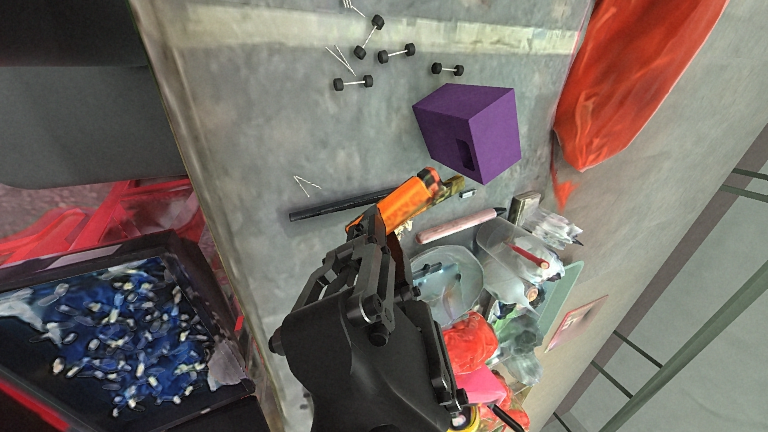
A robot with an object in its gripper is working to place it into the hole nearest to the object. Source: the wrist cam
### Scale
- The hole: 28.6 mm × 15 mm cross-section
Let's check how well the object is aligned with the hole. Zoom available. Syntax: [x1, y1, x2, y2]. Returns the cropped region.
[360, 90, 530, 260]
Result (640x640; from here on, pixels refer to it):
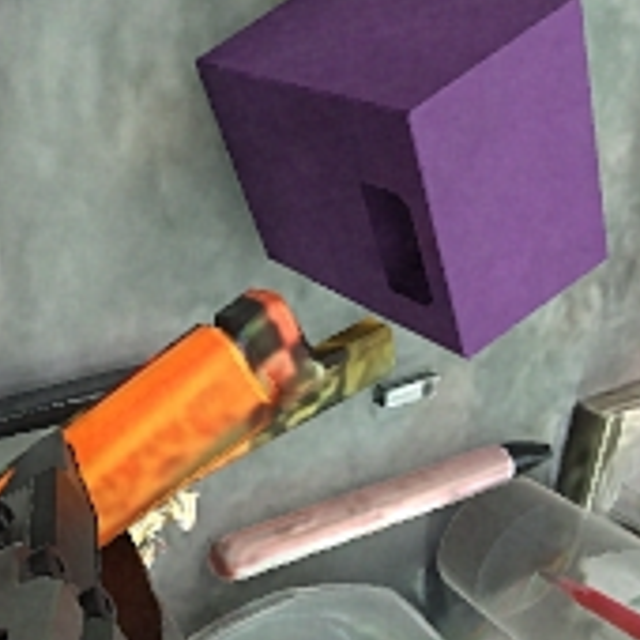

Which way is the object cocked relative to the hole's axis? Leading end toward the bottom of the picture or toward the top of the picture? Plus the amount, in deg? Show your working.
Leading end at (295, 329)
50 mm back along its center line: (101, 474)
If it were straight, that would be at (98, 469)
The difference has a component of 5.6 px toward the bottom of the picture
At about 4.92 px/mm, that's 5.6 / 4.92 = 1.1 mm
Its rear end leans asin(1.1 / 50) = 1° that way, so its leading end points toward the top of the picture
Answer: 1° up

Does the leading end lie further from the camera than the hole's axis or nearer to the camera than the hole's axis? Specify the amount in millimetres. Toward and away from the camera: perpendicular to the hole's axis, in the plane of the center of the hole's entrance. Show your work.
Leading end at (295, 329), hole at (397, 246)
Gap along the axis ≈ 28.5 mm
Pushed straight in, it lands at (403, 253)
Its miss has a component of 1.7 px nearer to the camera
Scale that way ≈ 2.31 px/mm
Offset = 1.7 / 2.31 = 0.7 mm
Answer: 0.7 mm nearer

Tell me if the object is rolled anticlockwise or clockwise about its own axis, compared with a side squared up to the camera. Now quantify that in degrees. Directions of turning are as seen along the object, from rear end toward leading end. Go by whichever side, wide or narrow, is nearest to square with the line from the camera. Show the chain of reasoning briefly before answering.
Across its leading end, its midline runs from (269, 285) to (320, 372)
Square to the camera, that would run from (263, 287) to (327, 372)
So it's rolled about 20° clockwise
Answer: 20° clockwise

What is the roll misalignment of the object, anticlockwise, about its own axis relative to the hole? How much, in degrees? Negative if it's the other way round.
18

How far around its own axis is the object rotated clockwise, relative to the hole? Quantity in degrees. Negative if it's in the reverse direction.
-18

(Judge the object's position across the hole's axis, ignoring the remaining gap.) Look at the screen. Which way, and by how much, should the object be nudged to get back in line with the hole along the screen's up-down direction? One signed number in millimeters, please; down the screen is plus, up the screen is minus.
-1.8 mm

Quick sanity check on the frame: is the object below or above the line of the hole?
Below

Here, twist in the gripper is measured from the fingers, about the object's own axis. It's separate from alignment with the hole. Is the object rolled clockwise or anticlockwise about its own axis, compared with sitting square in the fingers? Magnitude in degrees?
9° anticlockwise

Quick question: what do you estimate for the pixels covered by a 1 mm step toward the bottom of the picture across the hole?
4.8

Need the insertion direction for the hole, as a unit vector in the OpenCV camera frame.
[0.81, -0.58, 0.08]

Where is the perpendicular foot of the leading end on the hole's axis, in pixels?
(289, 323)
